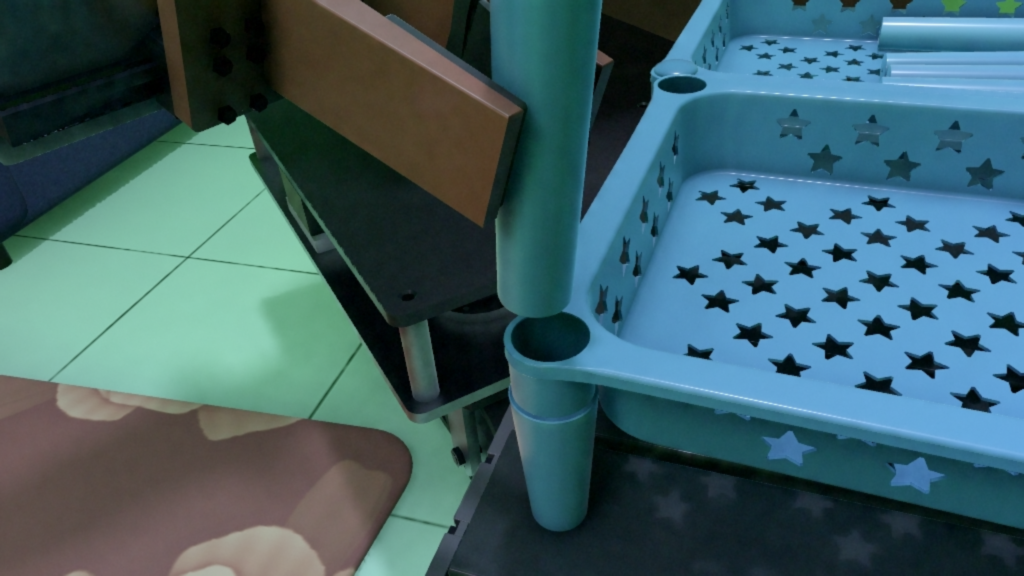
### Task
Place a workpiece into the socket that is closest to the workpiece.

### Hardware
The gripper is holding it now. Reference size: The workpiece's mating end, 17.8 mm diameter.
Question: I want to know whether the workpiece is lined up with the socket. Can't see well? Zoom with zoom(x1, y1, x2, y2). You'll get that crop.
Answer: zoom(370, 60, 790, 480)
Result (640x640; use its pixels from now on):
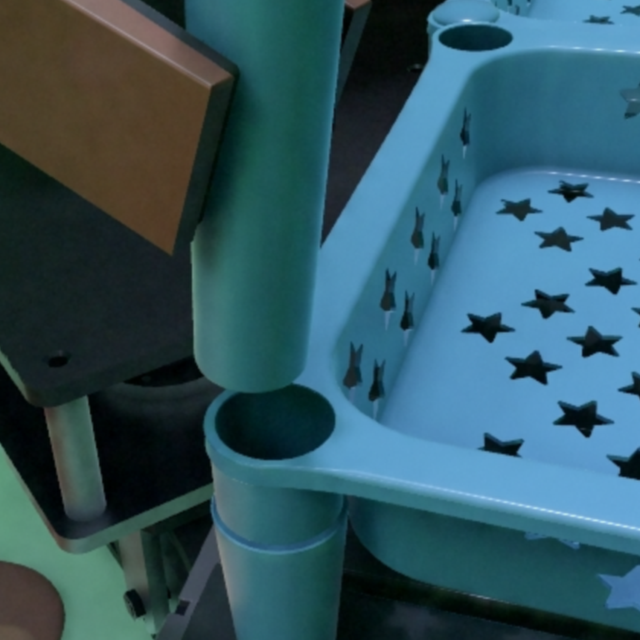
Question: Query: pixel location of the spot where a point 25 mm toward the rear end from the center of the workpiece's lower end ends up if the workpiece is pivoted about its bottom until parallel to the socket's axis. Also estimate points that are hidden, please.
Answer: (241,218)
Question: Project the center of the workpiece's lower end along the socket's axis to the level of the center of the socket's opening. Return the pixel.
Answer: (255,422)
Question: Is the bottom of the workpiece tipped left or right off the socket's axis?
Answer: Left
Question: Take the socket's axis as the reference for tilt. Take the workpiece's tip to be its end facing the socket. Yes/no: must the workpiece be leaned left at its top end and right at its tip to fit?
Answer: yes
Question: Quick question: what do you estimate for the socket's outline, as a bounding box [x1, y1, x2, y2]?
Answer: [214, 381, 335, 458]
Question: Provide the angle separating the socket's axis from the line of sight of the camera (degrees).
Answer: 50
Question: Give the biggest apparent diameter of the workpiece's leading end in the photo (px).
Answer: 113
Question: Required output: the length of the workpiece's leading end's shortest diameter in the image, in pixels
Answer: 73
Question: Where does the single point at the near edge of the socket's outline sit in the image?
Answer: (277,459)
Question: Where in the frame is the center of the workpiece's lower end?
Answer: (251,359)
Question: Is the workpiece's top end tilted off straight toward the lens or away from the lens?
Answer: Toward the lens, 4 degrees.
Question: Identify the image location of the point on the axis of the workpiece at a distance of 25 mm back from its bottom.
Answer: (256,224)
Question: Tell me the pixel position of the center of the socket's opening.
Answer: (274,418)
